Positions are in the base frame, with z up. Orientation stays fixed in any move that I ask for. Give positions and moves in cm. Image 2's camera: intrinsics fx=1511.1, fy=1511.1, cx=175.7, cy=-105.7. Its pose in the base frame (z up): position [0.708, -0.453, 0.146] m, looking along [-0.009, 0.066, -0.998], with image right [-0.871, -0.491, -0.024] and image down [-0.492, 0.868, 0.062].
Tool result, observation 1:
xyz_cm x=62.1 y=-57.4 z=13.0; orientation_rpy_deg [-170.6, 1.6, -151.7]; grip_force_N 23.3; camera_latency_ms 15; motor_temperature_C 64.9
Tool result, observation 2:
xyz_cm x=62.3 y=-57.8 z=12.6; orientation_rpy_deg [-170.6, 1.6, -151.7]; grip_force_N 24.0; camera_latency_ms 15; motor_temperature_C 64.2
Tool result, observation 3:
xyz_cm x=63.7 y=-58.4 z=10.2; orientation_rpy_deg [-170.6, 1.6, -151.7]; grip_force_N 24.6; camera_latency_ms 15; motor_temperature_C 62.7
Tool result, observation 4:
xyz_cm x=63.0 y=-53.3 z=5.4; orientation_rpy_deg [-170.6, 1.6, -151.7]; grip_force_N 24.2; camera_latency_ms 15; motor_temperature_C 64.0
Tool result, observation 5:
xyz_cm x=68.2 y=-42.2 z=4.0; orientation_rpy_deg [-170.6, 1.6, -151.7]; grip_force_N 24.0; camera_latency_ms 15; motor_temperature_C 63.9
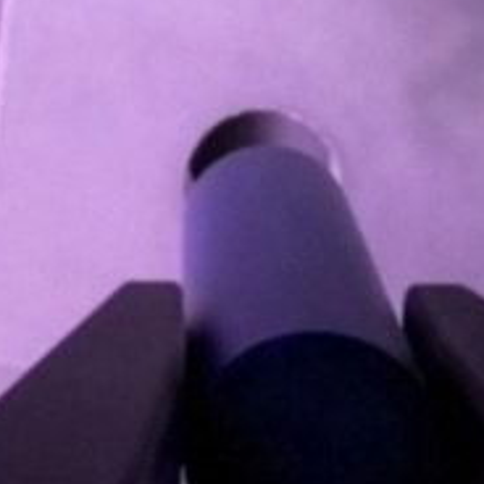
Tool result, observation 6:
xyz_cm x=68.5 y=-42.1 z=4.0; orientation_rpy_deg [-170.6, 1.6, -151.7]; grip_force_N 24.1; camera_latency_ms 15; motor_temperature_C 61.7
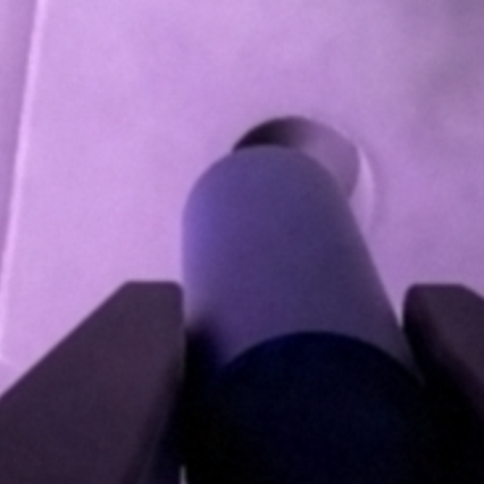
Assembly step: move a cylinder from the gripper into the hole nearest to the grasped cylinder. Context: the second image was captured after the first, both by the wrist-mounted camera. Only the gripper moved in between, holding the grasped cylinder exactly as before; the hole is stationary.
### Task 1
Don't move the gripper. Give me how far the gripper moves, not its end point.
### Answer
x=0.0 y=0.0 z=0.0
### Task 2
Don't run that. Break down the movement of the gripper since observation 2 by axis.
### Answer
x=6.2 y=15.7 z=-8.6
